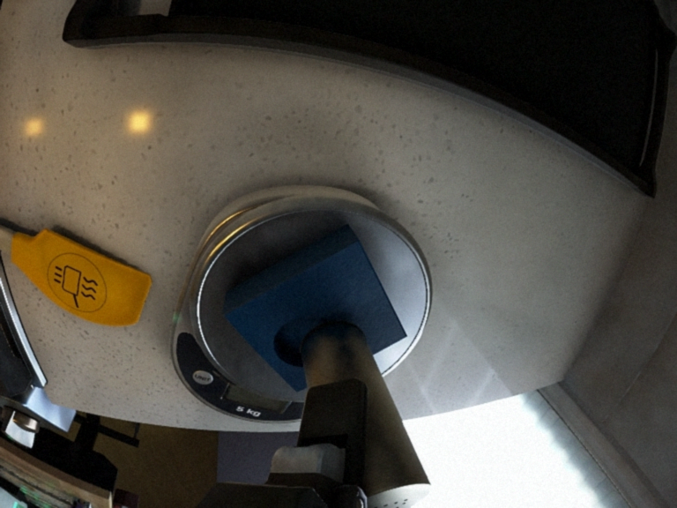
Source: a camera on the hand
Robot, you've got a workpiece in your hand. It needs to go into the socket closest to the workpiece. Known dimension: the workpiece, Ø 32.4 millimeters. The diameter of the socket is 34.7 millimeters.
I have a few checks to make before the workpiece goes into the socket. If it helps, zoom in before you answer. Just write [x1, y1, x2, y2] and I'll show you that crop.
[80, 138, 450, 508]
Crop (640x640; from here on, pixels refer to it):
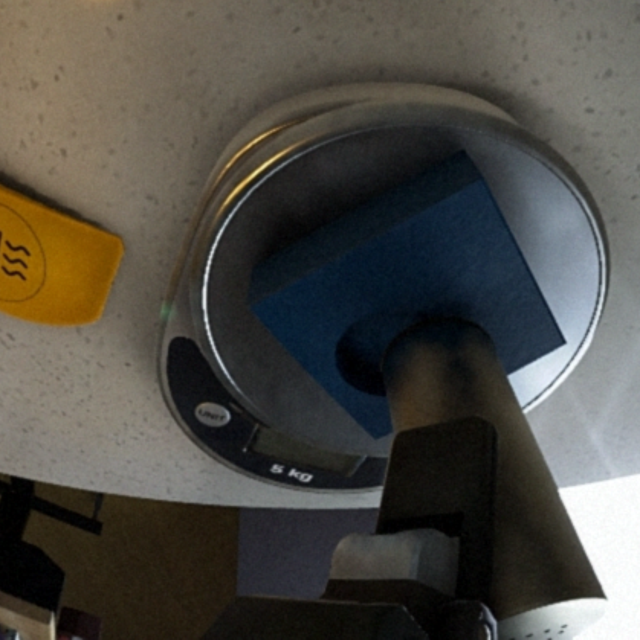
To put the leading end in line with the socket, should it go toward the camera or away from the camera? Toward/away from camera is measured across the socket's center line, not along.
away
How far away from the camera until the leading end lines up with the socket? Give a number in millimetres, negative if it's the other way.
1.1
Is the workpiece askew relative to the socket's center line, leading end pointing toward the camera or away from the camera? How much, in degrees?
away, 1 degree
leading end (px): (438, 362)
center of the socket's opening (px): (394, 355)
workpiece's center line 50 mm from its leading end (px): (485, 508)
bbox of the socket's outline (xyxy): [334, 307, 452, 396]
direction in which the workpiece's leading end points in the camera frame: [-0.21, -0.41, 0.89]
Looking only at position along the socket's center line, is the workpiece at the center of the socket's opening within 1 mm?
no
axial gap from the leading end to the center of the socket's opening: 8.5 mm
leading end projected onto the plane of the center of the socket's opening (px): (432, 343)
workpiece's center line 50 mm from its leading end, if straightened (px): (485, 509)
